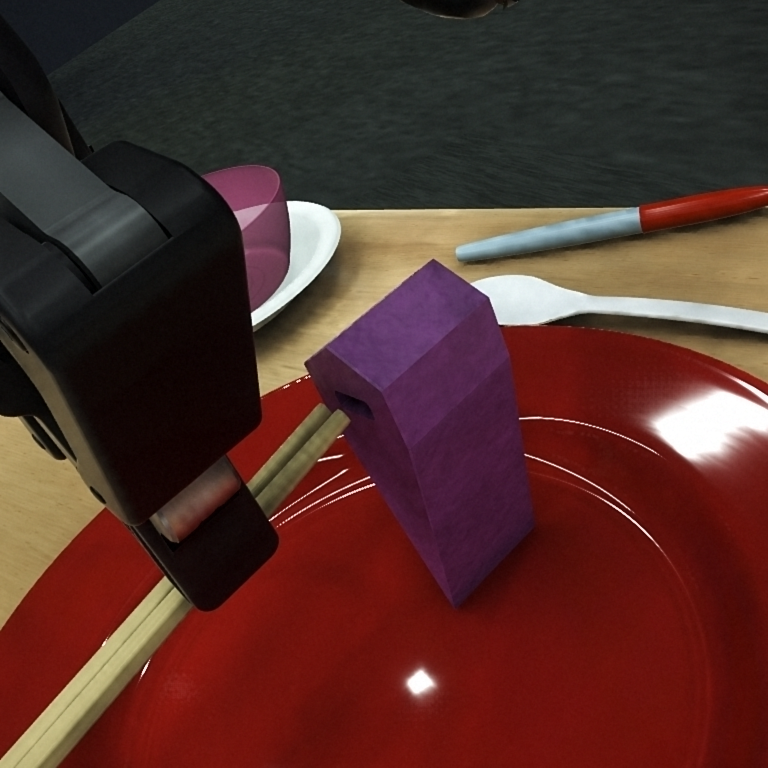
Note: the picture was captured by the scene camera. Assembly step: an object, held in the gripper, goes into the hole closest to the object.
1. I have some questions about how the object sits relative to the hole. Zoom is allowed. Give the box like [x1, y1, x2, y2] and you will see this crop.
[270, 370, 430, 530]
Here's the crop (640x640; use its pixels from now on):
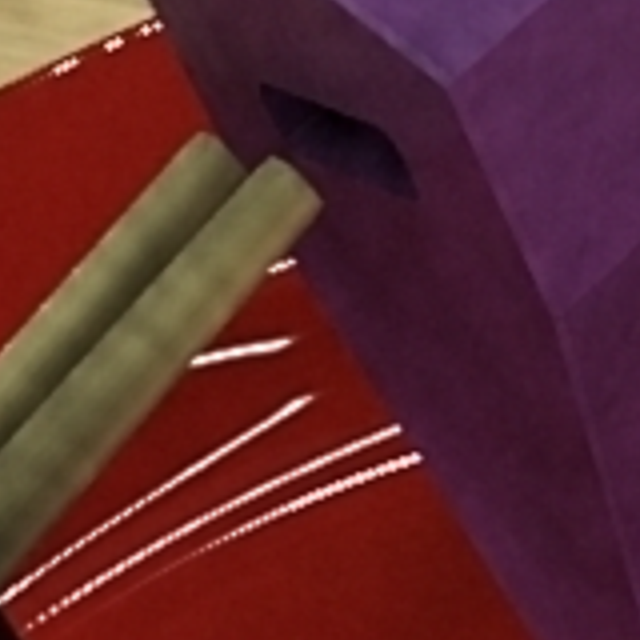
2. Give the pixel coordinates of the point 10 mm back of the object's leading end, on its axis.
[148, 296]
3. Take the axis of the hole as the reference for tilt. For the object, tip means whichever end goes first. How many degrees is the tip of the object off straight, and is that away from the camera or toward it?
6.5°, toward the camera
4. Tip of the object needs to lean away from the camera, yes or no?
Yes
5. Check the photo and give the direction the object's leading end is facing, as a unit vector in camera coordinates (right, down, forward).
[0.62, -0.72, 0.30]
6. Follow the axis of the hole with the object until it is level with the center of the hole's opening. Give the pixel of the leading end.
[311, 125]
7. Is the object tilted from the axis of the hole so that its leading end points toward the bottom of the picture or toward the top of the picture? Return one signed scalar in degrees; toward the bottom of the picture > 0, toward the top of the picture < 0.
-7.7
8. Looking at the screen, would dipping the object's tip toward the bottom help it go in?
Yes
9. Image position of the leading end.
[260, 168]
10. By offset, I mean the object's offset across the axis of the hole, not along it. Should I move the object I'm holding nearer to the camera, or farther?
I should move it nearer.
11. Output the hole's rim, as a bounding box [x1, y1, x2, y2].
[259, 83, 418, 200]
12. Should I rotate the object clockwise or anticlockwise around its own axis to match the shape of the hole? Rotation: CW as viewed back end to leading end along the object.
Clockwise
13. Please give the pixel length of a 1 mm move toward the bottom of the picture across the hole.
17.2
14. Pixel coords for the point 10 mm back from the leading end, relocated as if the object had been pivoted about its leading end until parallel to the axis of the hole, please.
[135, 276]
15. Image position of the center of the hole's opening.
[337, 141]
